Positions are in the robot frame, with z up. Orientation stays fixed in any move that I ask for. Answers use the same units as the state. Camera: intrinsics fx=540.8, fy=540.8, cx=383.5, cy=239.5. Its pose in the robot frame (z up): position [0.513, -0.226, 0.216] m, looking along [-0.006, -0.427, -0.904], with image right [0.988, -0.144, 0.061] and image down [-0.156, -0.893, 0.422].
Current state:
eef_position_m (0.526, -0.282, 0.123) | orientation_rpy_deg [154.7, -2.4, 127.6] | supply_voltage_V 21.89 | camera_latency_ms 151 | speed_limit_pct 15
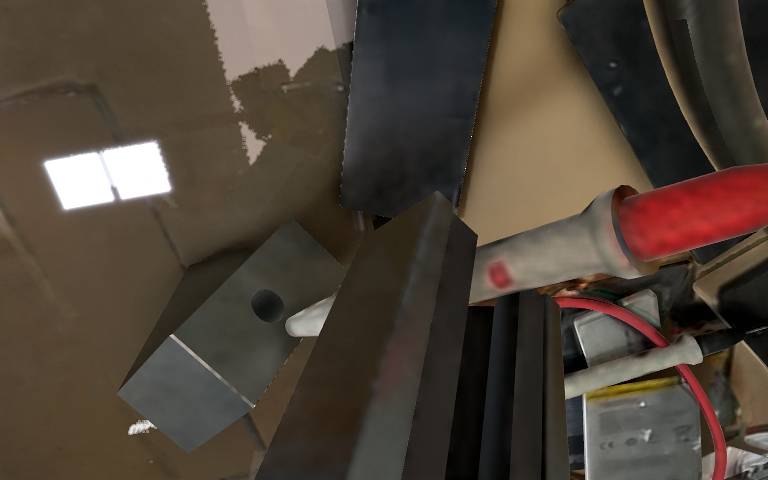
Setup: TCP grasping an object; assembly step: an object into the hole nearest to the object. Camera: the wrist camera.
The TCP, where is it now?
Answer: (0.526, -0.282, 0.123)
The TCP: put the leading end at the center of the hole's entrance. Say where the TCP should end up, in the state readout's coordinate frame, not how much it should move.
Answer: (0.519, -0.276, 0.119)
